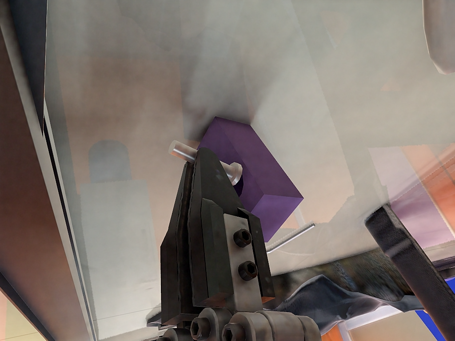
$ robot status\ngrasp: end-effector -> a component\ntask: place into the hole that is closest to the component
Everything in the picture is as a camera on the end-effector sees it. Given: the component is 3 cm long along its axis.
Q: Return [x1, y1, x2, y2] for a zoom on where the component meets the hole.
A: [150, 120, 300, 270]
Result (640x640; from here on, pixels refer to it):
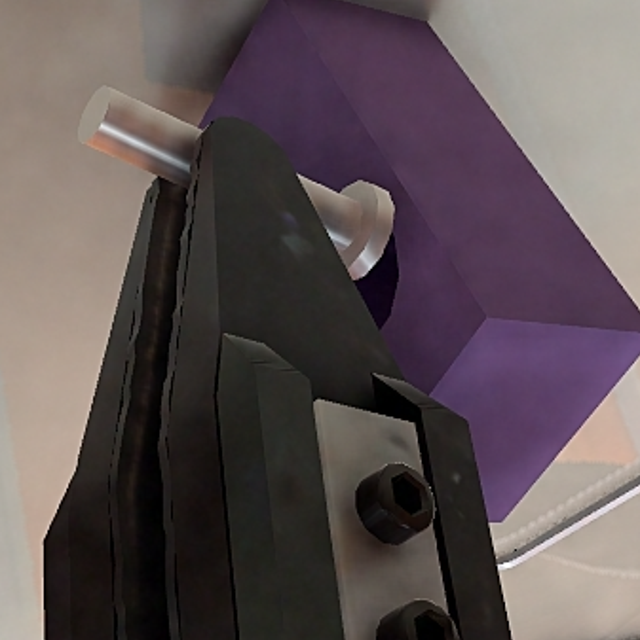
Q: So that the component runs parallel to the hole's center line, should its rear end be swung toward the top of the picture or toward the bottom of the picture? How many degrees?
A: 14° down
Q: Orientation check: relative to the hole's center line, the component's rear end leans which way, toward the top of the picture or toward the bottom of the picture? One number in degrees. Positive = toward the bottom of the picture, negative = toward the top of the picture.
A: -14
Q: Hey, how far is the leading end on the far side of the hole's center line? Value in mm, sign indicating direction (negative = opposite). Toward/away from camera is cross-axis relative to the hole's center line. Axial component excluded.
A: -9
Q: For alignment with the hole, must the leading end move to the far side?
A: Yes
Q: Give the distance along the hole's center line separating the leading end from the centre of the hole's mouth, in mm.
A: 6
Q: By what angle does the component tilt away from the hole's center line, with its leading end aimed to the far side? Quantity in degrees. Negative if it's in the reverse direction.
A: -6
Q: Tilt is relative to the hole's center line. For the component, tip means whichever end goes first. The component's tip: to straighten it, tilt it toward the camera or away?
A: Away, by 6°.
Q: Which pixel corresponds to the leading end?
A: (362, 234)
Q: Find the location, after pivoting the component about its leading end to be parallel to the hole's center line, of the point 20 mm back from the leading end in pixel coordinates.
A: (187, 211)
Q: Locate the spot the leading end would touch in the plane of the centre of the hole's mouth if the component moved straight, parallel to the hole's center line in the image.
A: (409, 241)
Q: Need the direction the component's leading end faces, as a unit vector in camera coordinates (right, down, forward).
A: [0.79, 0.36, 0.49]
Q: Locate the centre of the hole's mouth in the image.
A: (350, 277)
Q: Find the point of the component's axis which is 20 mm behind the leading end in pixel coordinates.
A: (189, 157)
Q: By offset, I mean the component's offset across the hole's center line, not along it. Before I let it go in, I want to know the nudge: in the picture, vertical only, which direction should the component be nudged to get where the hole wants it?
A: Down
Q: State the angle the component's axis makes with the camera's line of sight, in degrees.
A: 59
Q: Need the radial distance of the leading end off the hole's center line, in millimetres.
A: 10
